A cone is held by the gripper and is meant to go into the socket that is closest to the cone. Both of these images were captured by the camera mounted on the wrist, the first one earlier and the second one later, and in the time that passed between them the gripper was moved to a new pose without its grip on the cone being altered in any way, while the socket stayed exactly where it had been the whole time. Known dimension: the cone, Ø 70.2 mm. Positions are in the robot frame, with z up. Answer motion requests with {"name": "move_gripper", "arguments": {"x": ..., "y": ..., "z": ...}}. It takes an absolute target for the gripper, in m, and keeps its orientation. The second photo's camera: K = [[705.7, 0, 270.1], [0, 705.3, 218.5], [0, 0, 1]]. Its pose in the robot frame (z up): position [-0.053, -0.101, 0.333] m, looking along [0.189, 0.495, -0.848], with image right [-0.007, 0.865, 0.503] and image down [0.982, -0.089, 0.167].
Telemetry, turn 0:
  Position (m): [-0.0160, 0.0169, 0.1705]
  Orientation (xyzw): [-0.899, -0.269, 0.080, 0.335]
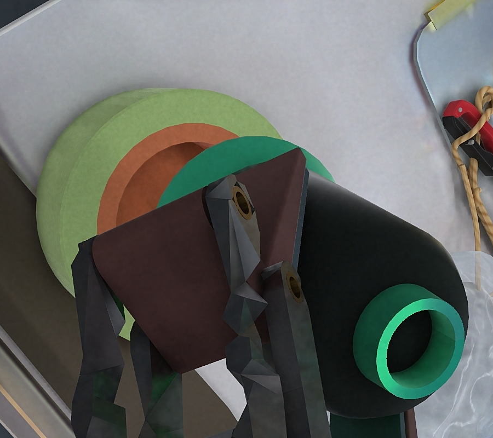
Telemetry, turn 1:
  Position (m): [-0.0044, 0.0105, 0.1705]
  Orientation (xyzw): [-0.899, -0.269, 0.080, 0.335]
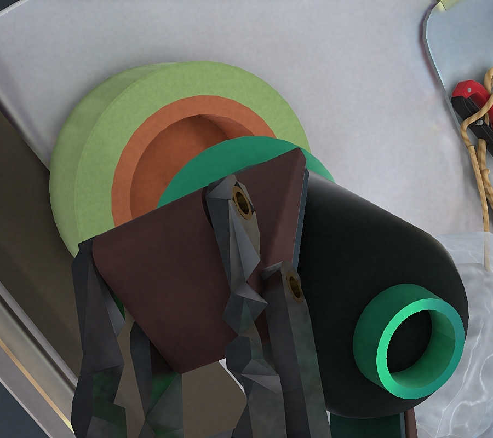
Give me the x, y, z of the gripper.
[-0.0044, 0.0105, 0.1705]

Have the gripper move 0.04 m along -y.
{"name": "move_gripper", "arguments": {"x": -0.0044, "y": -0.0295, "z": 0.1705}}
